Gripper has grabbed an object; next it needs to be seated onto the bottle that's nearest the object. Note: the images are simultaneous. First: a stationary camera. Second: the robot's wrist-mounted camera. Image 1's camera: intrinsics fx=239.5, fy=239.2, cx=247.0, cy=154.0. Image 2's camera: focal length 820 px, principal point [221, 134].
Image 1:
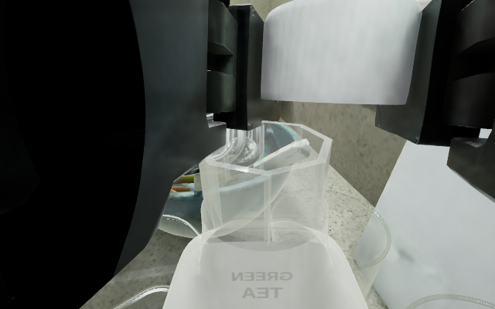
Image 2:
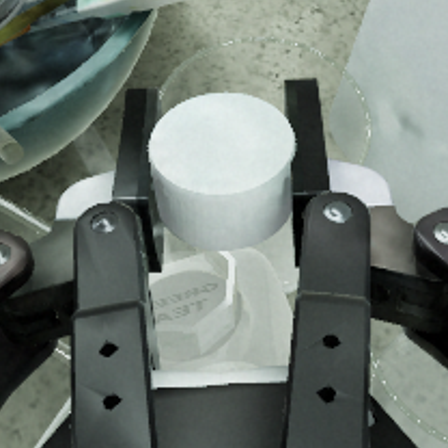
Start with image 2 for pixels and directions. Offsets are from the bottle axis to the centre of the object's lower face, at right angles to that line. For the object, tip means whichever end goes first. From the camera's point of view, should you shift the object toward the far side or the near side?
The near side
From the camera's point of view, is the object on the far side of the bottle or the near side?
The far side
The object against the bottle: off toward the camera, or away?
away
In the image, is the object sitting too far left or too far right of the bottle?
Right
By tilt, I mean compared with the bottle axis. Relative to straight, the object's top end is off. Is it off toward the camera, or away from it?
away
